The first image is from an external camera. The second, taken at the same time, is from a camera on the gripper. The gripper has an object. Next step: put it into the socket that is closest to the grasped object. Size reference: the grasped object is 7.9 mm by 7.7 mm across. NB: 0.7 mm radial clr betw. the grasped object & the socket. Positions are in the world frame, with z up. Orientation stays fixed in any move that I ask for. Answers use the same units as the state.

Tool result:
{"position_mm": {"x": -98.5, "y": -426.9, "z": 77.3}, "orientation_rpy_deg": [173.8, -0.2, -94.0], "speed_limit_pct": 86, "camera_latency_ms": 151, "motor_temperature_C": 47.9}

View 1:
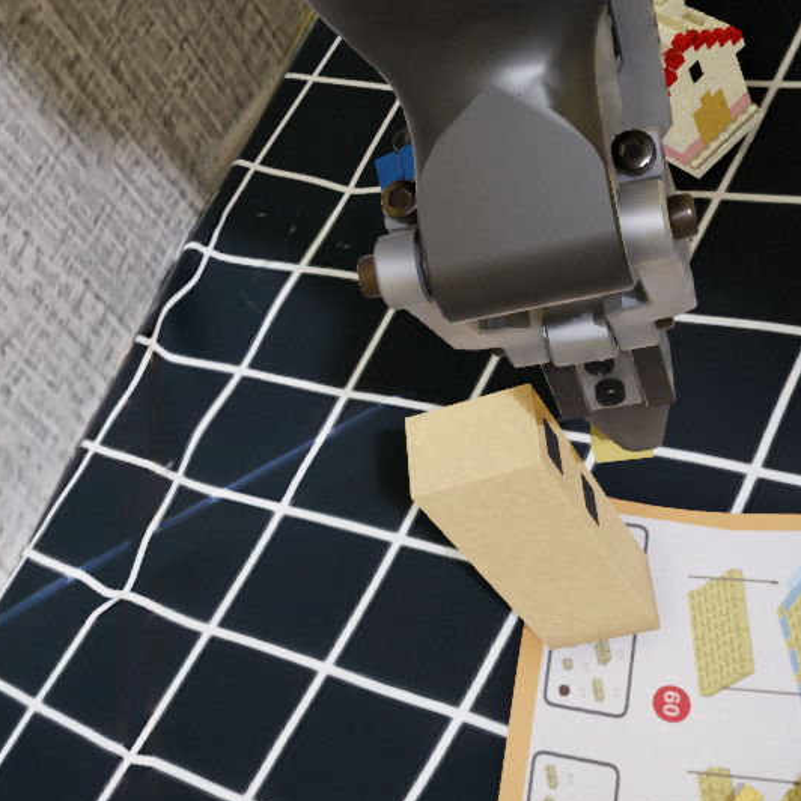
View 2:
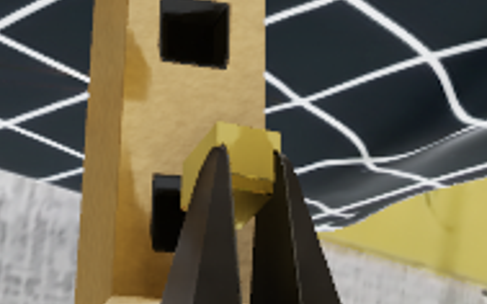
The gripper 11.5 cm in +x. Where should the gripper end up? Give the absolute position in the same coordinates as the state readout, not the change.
{"x": 16.5, "y": -426.9, "z": 77.3}
